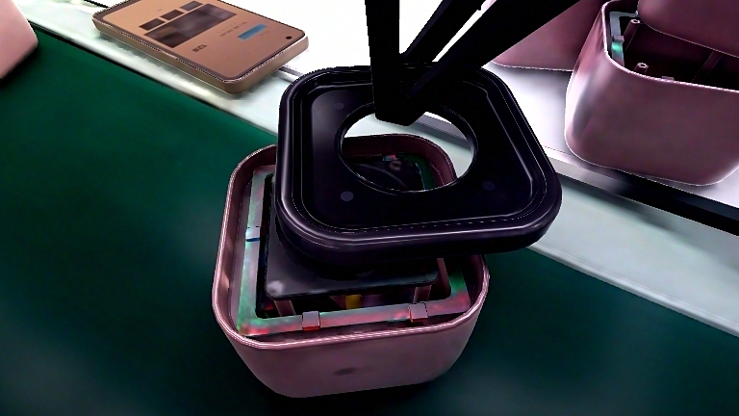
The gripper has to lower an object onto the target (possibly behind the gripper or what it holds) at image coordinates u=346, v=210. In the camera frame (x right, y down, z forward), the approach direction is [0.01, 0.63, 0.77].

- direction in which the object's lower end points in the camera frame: [-0.01, 0.62, 0.78]
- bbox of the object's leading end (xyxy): [274, 74, 578, 272]

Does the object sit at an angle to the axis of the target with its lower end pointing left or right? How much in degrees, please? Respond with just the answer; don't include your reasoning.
left, 1°

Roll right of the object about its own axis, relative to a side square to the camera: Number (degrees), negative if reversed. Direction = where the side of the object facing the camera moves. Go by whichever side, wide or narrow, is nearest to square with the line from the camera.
14
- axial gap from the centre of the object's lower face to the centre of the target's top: 0.004 m
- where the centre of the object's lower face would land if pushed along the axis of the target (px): [405, 159]

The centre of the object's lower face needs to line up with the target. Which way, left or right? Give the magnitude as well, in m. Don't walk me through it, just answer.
left, 0.020 m

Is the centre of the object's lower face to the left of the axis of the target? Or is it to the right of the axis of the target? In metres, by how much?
right, 0.020 m
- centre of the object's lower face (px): [405, 152]

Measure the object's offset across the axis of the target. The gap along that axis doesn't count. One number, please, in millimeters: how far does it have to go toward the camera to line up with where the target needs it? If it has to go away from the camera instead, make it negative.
+24 mm
